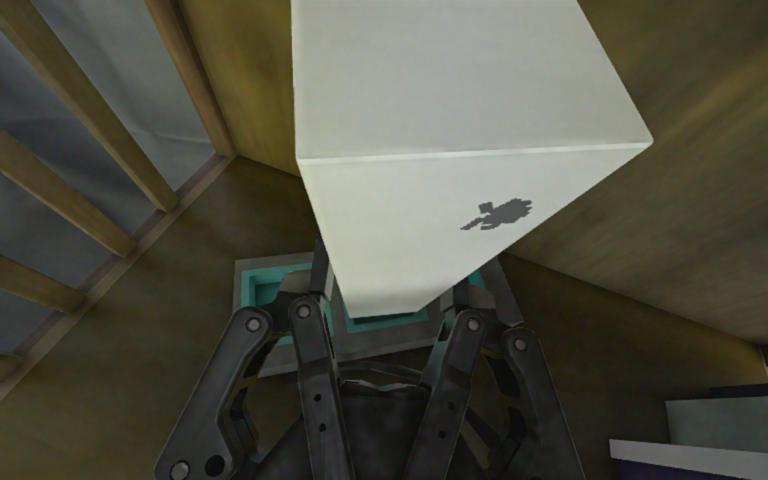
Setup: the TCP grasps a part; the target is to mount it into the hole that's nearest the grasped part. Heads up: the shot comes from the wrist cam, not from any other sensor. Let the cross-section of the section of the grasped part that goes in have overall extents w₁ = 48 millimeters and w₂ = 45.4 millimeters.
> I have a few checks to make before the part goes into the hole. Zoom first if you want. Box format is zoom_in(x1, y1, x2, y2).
zoom_in(170, 0, 600, 430)
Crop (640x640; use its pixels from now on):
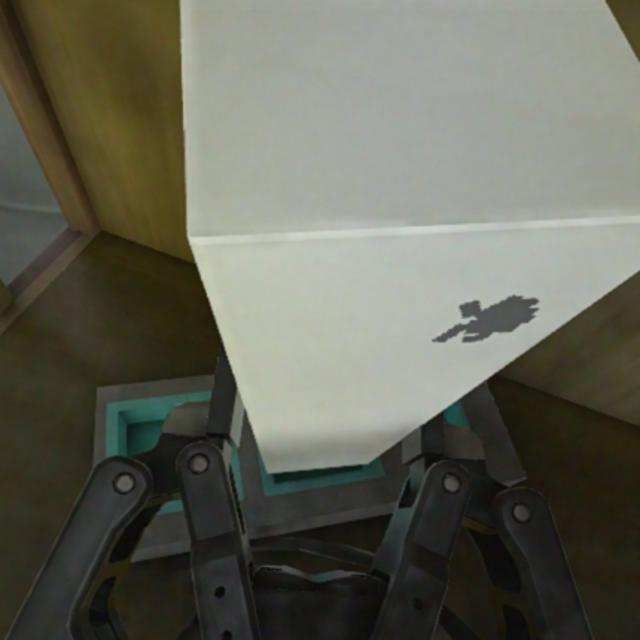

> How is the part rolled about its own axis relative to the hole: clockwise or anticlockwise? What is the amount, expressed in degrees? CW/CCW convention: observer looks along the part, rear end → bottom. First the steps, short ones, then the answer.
Across its bottom, its midline runs from (261, 424) to (361, 415)
Matched to the hole, that would run from (261, 427) to (361, 411)
So it's rolled about 4° clockwise
So: 4° clockwise

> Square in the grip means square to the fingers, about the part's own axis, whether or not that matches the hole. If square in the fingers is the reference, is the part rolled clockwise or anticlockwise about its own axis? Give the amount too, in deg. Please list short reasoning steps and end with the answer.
Across its bottom, its midline runs from (261, 424) to (361, 415)
Square in the fingers, that would run from (261, 415) to (362, 424)
So it's rolled about 10° anticlockwise
So: 10° anticlockwise

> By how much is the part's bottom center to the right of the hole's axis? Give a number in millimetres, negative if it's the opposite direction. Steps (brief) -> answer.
Bottom at (312, 419), hole at (314, 429)
Gap along the axis ≈ 10.6 mm
Pushed straight in, it lands at (309, 428)
Its miss has a component of 4.5 px to the left
Scale that way ≈ 2.03 px/mm
Offset = 4.5 / 2.03 = 2.2 mm
So: -2.2

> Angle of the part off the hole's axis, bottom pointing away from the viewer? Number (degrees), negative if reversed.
+10
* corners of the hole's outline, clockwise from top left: (259, 393), (350, 382), (372, 467), (271, 484)
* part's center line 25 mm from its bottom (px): (315, 406)
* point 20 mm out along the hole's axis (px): (319, 413)
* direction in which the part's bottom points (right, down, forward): [-0.07, 0.36, 0.93]
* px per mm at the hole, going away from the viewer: 1.9
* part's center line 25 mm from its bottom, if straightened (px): (318, 397)
